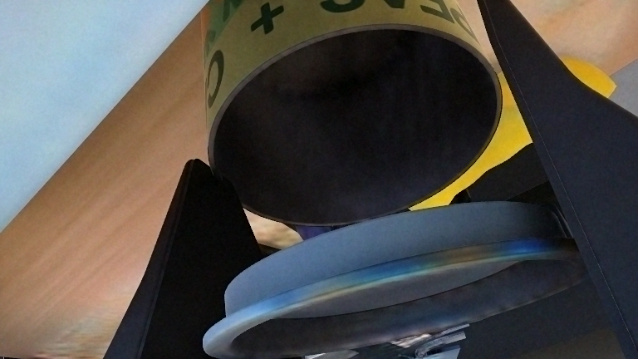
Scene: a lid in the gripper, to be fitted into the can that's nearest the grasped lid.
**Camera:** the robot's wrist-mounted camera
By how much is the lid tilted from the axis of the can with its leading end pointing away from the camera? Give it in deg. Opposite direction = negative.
-12
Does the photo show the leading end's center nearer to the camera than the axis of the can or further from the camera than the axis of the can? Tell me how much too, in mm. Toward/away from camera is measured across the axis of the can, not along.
3.5 mm nearer
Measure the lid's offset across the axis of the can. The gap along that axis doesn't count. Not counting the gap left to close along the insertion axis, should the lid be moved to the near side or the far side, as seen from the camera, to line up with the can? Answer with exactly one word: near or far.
far
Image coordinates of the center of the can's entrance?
(357, 147)
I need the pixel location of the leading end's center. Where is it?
(389, 269)
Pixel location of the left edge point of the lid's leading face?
(233, 305)
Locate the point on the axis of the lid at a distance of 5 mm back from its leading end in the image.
(396, 296)
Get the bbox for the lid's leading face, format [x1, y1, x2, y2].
[224, 199, 557, 312]
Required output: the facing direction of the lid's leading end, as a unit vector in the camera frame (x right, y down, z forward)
[-0.19, -0.89, 0.41]
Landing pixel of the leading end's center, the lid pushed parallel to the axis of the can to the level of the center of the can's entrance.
(353, 138)
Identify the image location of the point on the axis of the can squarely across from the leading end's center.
(393, 276)
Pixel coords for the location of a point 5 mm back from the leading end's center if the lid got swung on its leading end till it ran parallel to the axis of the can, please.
(396, 294)
